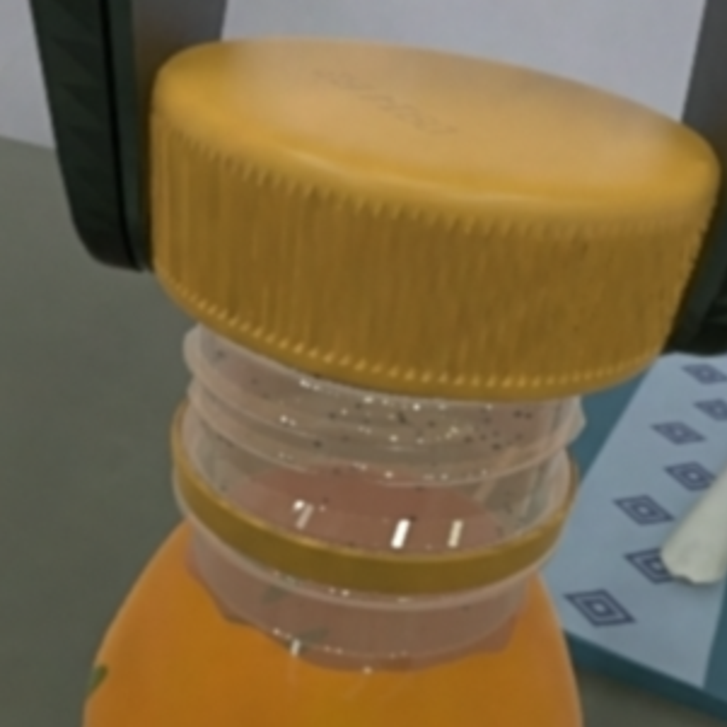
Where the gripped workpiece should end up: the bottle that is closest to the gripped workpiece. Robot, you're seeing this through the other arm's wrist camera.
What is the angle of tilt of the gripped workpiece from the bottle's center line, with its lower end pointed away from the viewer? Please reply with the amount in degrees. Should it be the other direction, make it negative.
1
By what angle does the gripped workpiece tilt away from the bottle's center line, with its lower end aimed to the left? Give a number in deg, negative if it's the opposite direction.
1
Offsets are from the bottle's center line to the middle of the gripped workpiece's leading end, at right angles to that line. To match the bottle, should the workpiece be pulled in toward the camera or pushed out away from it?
Pushed out
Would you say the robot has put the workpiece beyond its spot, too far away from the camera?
No
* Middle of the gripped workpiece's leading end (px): (412, 280)
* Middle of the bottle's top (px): (396, 314)
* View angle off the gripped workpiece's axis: 71 degrees
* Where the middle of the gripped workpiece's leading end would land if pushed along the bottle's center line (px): (403, 339)
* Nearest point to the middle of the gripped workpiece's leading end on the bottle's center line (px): (405, 257)
